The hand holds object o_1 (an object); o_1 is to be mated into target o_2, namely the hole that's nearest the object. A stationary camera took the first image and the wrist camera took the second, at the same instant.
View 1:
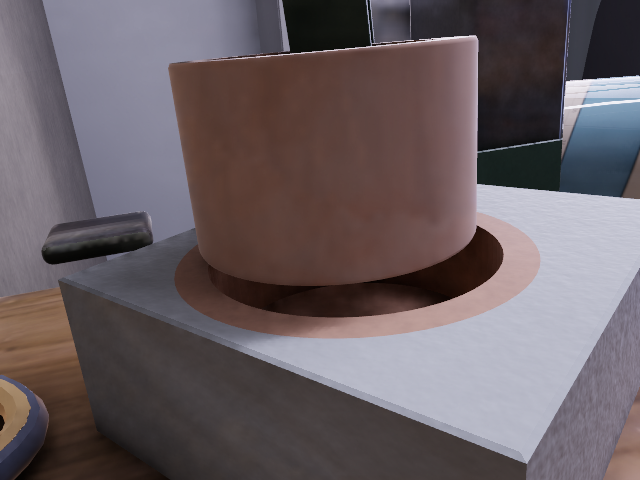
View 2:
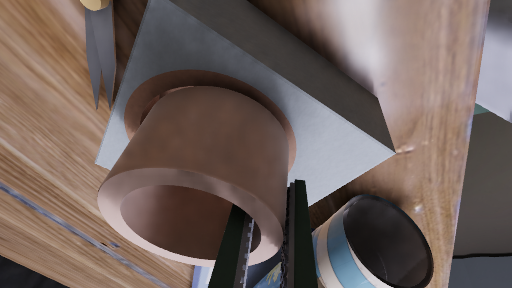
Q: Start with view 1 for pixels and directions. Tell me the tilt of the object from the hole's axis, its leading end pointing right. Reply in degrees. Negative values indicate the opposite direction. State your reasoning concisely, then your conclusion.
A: Leading end at [335, 229]
50 mm back along its center line: [321, 49]
If it were straight, that would be at [322, 49]
The difference has a component of 1.5 px left
At about 3.82 px/mm, that's 1.5 / 3.82 = 0.4 mm
Its back end leans asin(0.4 / 50) = 0° that way
Answer: 0
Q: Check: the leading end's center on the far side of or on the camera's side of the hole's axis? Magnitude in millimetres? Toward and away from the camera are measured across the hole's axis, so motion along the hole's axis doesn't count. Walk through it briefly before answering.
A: View 1: leading end at [335, 229], hole at [352, 249]
View 2: leading end at [217, 146], hole at [210, 146]
Let g be the gap along the axis, d the offset away from view 1's camera, and s the offset to the right in view 1
s ≈ -4.4 mm
In view 1 it looks 6.1 mm out along the axis: 0.93 g + 0.36 d + 0.01 s = 6.1
In view 2 it looks 3.9 mm across the axis (right is positive): 0.91 d + 0.4 s = 3.9
Solving: g = 4.2 mm, d = 6.2 mm
Answer: far side, 6.2 mm
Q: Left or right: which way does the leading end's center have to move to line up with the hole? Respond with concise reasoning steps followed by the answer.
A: Leading end at [335, 229], hole at [352, 249]
Gap along the axis ≈ 4.2 mm
Pushed straight in, it lands at [336, 243]
Its miss has a component of 15.2 px left
Scale that way ≈ 3.46 px/mm
Offset = 15.2 / 3.46 = 4.4 mm
Answer: right
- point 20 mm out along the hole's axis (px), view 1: [348, 180]
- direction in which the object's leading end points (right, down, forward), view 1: [0.09, 0.94, 0.33]
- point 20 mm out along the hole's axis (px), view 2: [200, 173]
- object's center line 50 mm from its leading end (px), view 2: [191, 229]
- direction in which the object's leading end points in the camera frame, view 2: [0.13, -0.69, 0.71]
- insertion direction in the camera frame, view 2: [0.13, -0.70, 0.71]
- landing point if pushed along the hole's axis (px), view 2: [219, 141]
